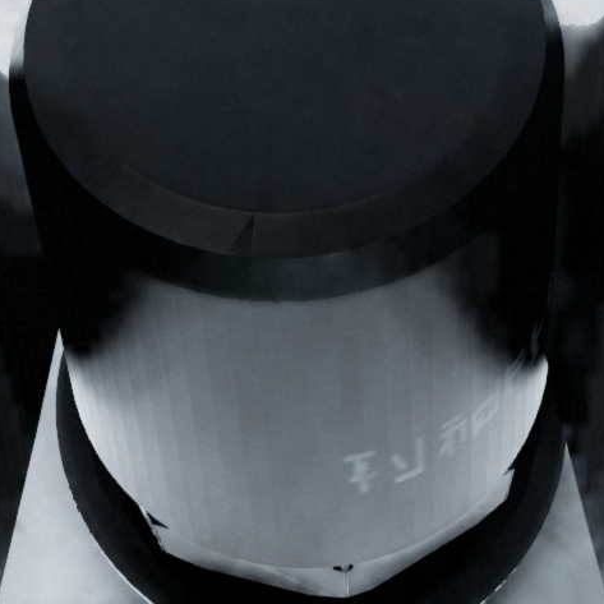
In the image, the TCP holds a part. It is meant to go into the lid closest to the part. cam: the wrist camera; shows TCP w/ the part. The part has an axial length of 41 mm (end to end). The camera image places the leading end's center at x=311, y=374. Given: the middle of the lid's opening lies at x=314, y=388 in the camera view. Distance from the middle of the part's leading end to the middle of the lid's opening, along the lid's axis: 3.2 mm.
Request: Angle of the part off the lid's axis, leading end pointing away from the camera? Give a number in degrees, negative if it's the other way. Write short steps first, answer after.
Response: Leading end at x=311, y=374
30 mm back along its center line: x=293, y=146
If it were straight, that would be at x=348, y=154
The difference has a component of 0.3 px closer to the camera
At about 16.75 px/mm, that's 0.3 / 16.75 = 0.0 mm
Its upper end leans asin(0.0 / 30) = 0° that way
Answer: 0
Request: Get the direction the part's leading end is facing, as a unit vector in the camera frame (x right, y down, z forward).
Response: [0.04, 0.55, 0.84]
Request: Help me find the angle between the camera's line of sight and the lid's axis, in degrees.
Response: 21
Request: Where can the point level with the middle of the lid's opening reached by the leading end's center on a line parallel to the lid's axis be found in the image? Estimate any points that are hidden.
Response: x=308, y=390
